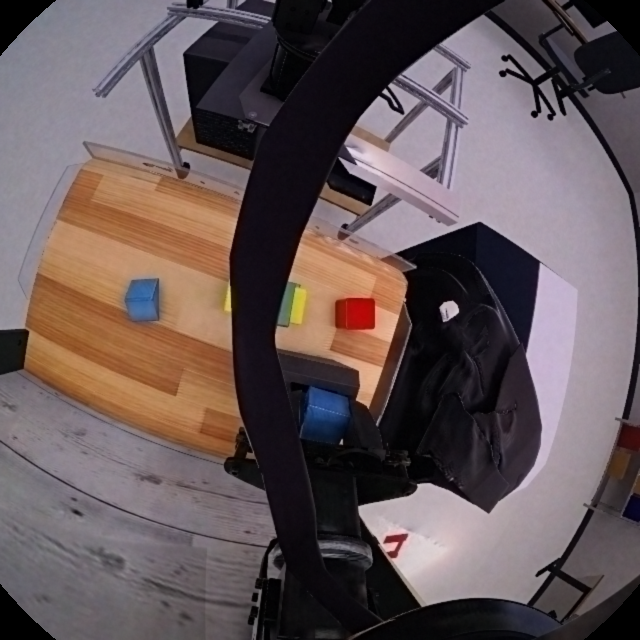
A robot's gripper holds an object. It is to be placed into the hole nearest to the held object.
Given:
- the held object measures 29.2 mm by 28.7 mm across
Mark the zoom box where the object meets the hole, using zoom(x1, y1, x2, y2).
zoom(260, 350, 390, 480)
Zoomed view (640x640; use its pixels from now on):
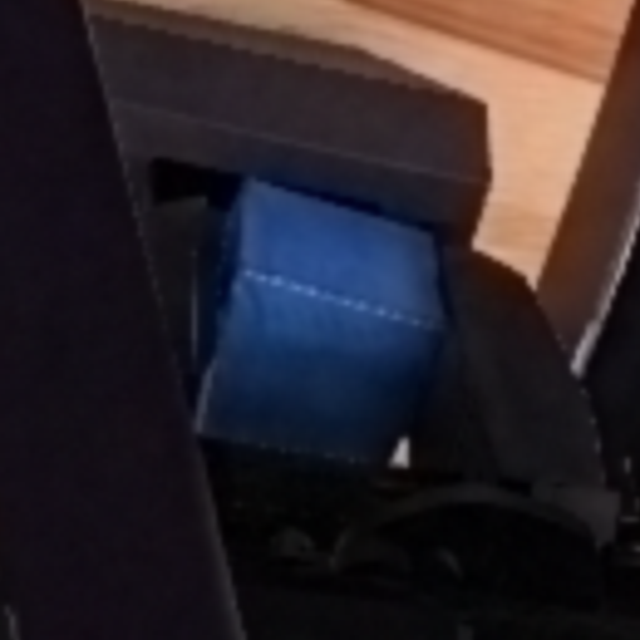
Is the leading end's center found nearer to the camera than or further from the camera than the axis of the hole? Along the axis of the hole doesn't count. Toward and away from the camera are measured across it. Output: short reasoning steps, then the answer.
Leading end at (306, 285), hole at (246, 273)
Gap along the axis ≈ 3.3 mm
Pushed straight in, it lands at (308, 272)
Its miss has a component of 11.2 px nearer to the camera
Scale that way ≈ 5.36 px/mm
Offset = 11.2 / 5.36 = 2.1 mm
So: nearer
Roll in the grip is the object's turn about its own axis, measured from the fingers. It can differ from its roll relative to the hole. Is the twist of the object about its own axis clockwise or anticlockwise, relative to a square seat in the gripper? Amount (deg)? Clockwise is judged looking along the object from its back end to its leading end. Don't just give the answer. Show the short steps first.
Across its leading end, its midline runs from (212, 256) to (398, 312)
Square in the fingers, that would run from (209, 269) to (402, 300)
So it's rolled about 9° clockwise
So: clockwise, 9°
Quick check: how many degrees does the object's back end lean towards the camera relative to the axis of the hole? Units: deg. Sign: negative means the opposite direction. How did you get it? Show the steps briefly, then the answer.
If it were straight, the object would be seen about 36° from end-on
It's seen about 27° from end-on
Its back end leans 36 - 27 = 9° nearer to the camera, so its leading end points further from the camera
So: 9
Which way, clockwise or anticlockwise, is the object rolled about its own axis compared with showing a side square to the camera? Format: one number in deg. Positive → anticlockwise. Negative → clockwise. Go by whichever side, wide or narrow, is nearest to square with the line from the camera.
-22
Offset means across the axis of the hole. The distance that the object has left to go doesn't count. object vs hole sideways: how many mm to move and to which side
9.1 mm, left
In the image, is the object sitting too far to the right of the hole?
Yes
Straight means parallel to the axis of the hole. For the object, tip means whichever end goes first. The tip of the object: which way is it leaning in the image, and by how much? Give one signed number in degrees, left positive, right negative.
4°
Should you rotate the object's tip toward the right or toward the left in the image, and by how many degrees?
Toward the right, 4°
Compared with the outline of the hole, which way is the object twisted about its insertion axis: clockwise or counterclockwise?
It's twisted clockwise.
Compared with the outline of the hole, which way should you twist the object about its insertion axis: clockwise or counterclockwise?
Twist it counterclockwise.
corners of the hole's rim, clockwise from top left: (151, 153), (384, 205), (334, 381), (119, 333)
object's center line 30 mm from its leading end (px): (311, 389)
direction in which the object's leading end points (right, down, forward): [-0.01, -0.16, 0.99]
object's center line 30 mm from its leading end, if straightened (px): (287, 415)
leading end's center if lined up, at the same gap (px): (243, 285)
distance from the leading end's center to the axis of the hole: 9.4 mm
